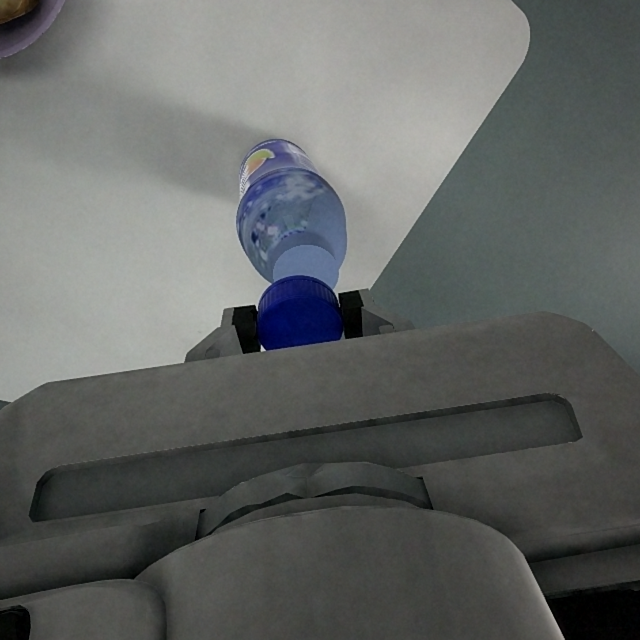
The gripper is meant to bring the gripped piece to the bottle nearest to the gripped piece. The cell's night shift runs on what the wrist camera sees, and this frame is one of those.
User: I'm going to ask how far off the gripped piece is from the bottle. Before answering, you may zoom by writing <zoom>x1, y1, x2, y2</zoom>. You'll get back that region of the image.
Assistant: <zoom>220, 200, 390, 370</zoom>
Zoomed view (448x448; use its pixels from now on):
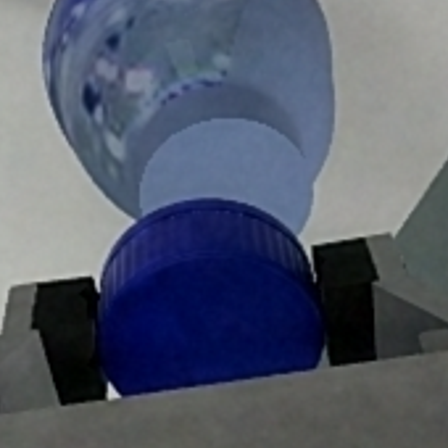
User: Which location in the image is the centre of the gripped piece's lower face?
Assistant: x=207, y=291
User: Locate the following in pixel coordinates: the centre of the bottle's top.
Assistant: x=228, y=197
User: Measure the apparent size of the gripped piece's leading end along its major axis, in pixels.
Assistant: 214 px
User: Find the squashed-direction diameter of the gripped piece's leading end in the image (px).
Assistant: 177 px
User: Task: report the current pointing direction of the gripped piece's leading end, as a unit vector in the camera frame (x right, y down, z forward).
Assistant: [-0.11, -0.57, 0.81]
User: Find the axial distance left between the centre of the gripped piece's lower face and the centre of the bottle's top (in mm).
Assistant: 17 mm
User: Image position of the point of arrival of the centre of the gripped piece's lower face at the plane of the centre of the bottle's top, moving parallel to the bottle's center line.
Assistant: x=198, y=246
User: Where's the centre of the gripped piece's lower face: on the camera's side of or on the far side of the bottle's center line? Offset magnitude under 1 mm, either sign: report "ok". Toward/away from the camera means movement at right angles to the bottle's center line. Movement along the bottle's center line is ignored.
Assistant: Far side
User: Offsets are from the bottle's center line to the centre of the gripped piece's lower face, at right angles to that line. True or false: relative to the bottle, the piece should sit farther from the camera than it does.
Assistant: False
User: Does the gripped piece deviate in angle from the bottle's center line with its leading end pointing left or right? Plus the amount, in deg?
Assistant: Right, 3°
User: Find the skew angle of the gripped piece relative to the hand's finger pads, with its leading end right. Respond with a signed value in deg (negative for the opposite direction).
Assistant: -1
